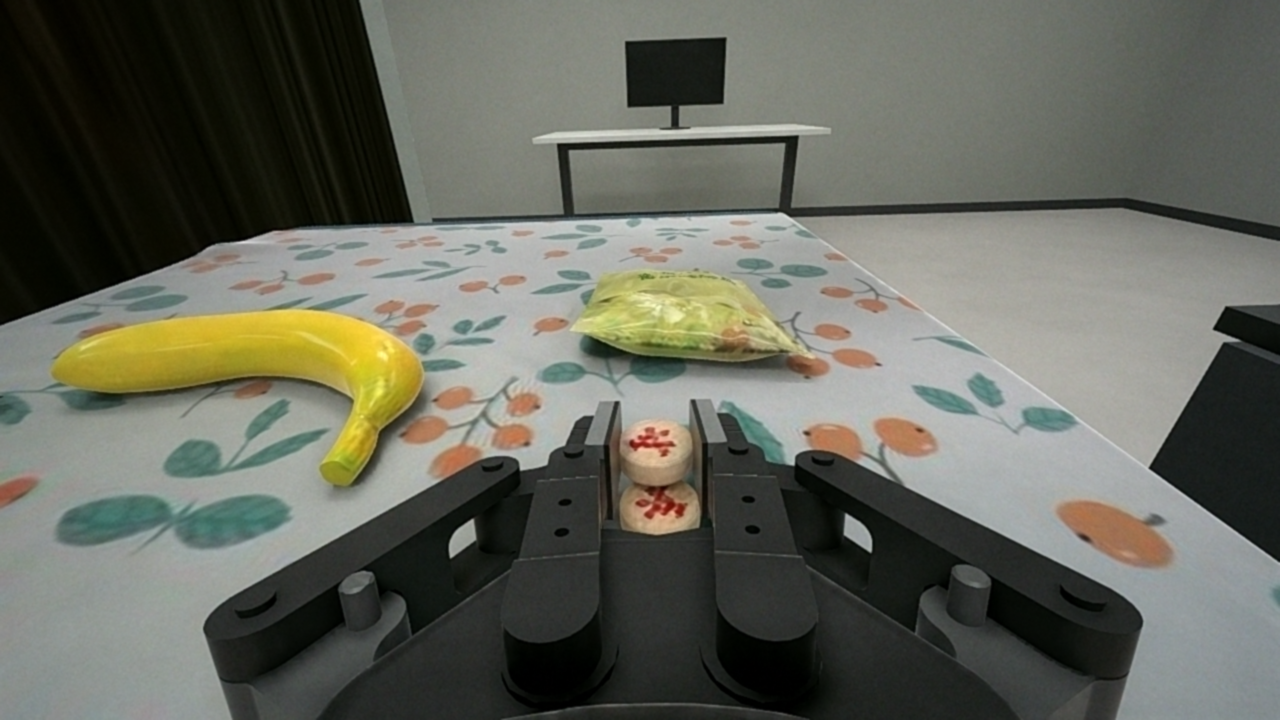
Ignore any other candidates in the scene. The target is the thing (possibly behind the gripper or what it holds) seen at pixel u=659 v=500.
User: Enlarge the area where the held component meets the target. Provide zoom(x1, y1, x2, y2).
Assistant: zoom(540, 380, 730, 570)
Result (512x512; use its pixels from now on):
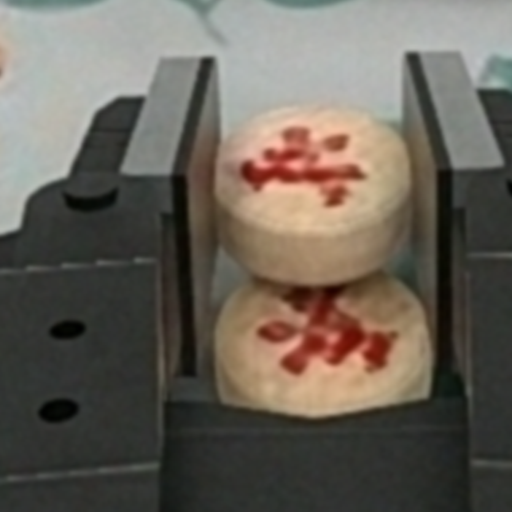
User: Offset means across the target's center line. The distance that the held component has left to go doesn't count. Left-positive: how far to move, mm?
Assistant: -0.8 mm
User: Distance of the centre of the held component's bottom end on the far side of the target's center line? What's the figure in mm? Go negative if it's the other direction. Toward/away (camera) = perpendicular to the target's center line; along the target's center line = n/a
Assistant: 14.6
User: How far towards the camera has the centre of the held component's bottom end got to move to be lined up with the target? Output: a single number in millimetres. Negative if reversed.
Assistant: 14.6
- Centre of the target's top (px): (322, 324)
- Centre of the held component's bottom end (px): (314, 222)
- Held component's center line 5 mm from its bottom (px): (313, 189)
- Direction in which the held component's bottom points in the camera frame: [0.04, 0.89, 0.46]
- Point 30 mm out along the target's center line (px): (319, 106)
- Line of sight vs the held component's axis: 51°
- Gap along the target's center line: 2.6 mm
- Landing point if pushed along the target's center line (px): (314, 238)
